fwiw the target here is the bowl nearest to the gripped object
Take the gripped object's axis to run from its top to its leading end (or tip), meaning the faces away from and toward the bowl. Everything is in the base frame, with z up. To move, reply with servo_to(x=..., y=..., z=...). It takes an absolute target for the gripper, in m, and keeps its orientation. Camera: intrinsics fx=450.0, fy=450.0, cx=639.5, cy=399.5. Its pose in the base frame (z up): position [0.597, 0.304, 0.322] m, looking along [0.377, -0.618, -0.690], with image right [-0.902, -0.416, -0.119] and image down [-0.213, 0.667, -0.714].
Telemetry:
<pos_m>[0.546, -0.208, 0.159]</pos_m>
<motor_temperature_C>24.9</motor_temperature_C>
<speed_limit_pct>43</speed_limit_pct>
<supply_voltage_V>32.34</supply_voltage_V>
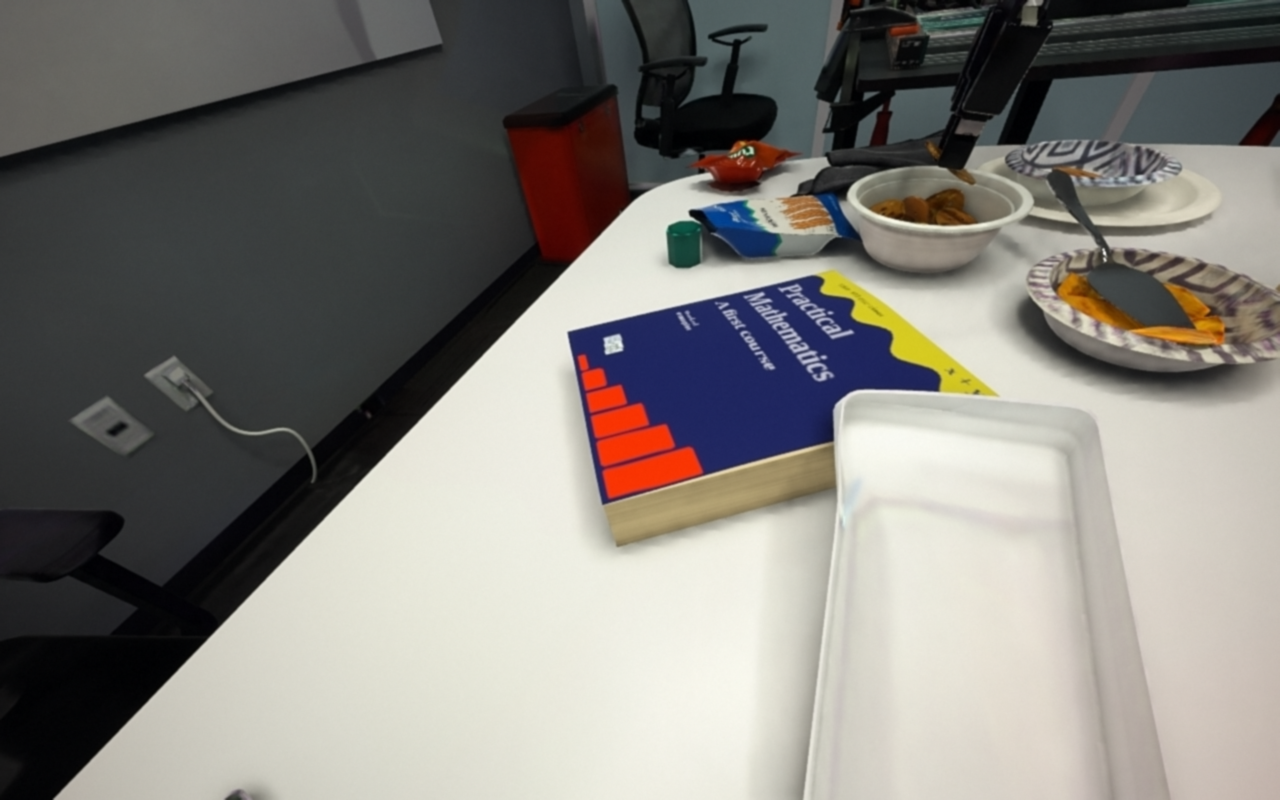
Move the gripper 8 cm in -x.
servo_to(x=0.466, y=-0.208, z=0.159)
